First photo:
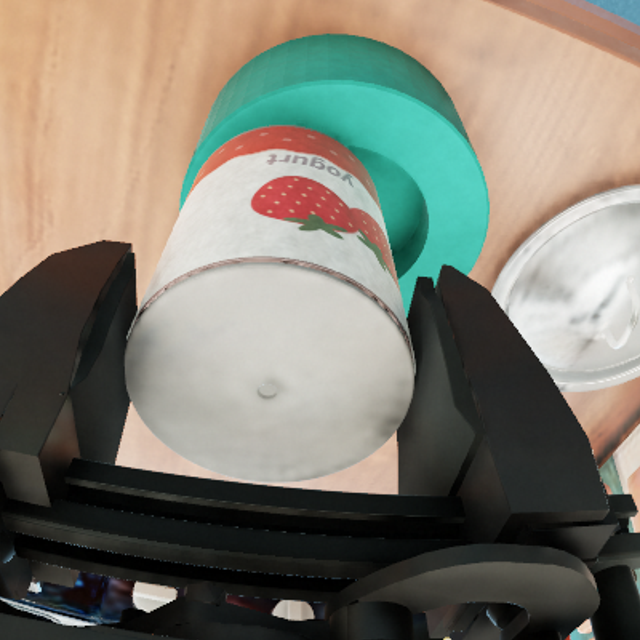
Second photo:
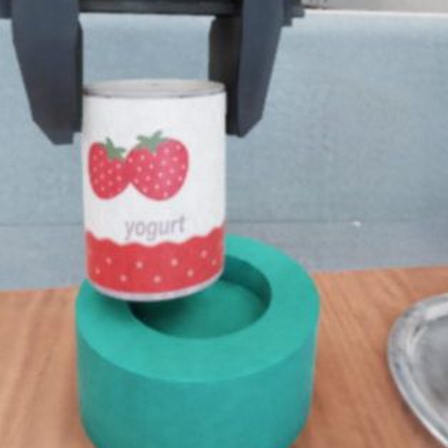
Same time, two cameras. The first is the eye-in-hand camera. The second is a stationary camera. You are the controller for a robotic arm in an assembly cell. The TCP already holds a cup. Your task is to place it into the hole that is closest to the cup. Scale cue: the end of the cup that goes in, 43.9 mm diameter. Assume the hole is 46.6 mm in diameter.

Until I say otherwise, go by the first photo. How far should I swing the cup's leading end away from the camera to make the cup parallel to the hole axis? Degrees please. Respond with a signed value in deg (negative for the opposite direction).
-7.7

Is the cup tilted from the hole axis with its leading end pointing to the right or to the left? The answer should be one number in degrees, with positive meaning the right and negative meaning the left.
-1.0

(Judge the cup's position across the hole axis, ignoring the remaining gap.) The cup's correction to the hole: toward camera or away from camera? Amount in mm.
Away from camera, 8 mm.

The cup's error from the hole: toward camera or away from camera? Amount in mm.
Toward camera, 8 mm.

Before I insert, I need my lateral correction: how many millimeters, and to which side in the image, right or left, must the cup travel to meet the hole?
12 mm, right

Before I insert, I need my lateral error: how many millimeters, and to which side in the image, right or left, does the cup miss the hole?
12 mm, left

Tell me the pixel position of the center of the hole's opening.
(334, 229)

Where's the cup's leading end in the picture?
(284, 213)

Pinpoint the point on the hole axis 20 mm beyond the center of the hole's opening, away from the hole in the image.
(335, 281)

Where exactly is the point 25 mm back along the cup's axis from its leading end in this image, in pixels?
(278, 269)

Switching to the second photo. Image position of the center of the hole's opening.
(200, 289)

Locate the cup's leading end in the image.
(157, 268)

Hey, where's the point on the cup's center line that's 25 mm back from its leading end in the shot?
(155, 194)

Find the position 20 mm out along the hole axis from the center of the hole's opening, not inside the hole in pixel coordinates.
(201, 234)

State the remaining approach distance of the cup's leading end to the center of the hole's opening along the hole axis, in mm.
6 mm

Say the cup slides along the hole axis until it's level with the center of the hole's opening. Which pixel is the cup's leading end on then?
(156, 284)

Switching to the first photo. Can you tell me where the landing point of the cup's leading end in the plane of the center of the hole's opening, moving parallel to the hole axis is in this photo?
(285, 200)

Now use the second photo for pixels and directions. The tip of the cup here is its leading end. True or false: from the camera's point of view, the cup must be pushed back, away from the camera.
False

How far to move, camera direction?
4 mm toward the camera.
